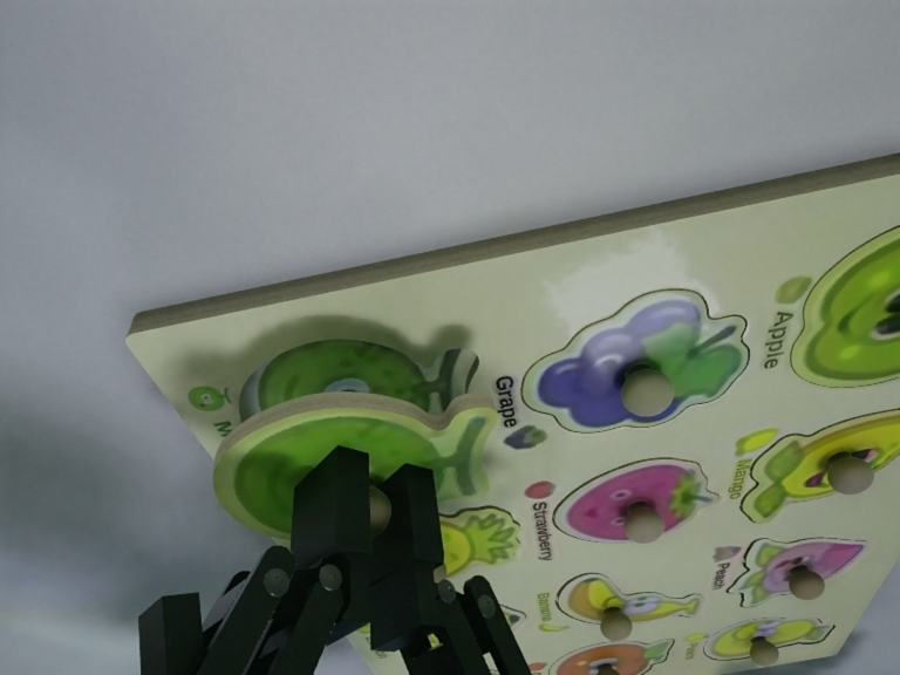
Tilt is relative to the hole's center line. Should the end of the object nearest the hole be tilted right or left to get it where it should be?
right
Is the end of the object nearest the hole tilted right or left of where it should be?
left
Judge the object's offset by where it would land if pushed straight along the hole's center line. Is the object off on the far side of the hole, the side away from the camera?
No
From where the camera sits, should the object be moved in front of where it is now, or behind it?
behind
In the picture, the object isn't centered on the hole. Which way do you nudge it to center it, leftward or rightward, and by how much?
Rightward, 1 mm
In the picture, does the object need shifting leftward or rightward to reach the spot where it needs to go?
It needs shifting rightward.
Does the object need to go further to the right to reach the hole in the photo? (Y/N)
Y
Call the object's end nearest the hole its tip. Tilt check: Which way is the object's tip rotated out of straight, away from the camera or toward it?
The tip is rotated 4° toward the camera.
